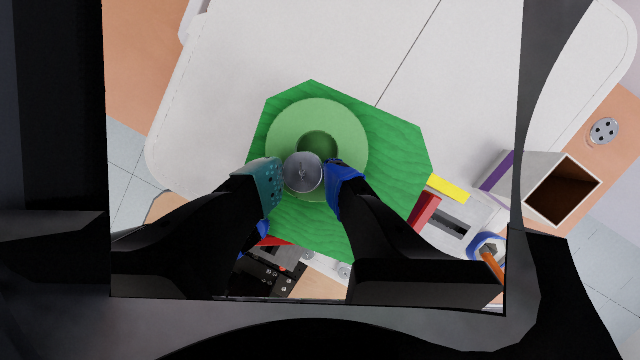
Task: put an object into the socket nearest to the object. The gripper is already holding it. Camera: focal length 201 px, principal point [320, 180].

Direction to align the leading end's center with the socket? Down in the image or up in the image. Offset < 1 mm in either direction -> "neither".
up
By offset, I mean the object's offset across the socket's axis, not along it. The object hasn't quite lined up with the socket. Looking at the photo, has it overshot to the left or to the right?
It has overshot to the left.
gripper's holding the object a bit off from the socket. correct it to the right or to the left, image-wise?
to the right
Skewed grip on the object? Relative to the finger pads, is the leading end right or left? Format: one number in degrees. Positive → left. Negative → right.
-0.6
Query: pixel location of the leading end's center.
[304, 169]
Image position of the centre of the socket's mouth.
[316, 152]
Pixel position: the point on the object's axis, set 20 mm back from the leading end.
[301, 174]
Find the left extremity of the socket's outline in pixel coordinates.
[294, 152]
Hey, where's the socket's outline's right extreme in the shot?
[338, 152]
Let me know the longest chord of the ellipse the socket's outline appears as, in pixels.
45 px
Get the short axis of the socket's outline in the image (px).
44 px
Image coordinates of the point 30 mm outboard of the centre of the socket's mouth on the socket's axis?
[314, 156]
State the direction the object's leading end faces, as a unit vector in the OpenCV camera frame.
[0.03, -0.17, 0.98]
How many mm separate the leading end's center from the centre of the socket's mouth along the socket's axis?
Hard to tell when looking along the axis: probably 0 to 10 mm. A look from the side would settle it.
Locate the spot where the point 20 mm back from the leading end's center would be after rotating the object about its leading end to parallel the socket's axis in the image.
[301, 175]
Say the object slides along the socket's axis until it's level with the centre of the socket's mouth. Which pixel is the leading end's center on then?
[305, 169]
